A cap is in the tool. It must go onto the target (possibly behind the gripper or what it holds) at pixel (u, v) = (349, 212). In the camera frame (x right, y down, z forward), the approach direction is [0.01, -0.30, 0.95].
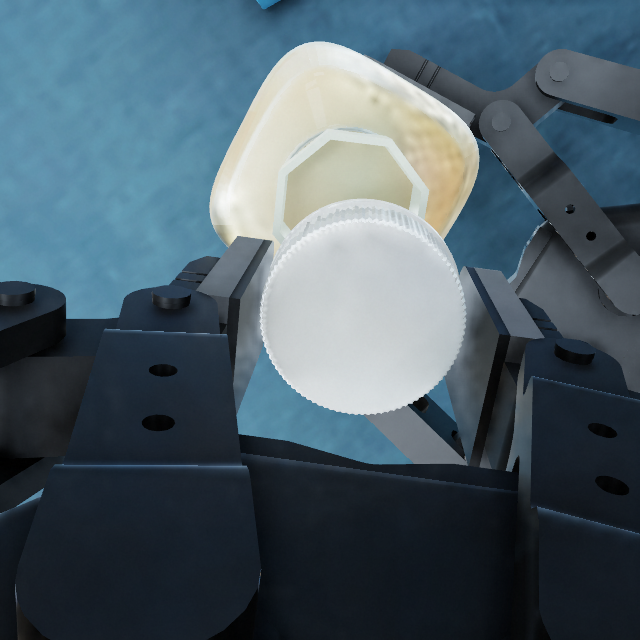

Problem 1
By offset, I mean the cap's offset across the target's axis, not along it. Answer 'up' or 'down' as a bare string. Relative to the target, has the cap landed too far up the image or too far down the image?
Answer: down
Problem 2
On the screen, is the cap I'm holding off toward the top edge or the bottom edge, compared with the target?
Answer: bottom
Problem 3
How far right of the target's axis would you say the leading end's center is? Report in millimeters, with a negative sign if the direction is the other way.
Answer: 2.6
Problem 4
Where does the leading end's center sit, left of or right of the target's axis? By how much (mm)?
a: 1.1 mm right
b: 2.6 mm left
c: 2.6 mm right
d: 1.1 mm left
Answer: c
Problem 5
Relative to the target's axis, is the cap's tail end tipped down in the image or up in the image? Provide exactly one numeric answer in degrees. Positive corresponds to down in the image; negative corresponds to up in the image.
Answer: 0
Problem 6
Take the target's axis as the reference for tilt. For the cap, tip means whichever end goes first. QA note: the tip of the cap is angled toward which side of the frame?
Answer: Right
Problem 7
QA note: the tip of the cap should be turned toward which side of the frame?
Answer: Left
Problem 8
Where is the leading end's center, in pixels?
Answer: [362, 294]
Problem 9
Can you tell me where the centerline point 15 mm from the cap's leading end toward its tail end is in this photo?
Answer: [362, 317]
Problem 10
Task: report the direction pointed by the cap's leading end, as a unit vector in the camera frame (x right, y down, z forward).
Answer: [0.06, -0.30, 0.95]
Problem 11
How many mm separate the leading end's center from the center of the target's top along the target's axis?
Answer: Unclear when looking along the axis: roughly 0 to 12 mm. A look from the side would settle it.
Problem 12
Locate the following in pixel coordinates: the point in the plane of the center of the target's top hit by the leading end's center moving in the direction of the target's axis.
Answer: [361, 287]
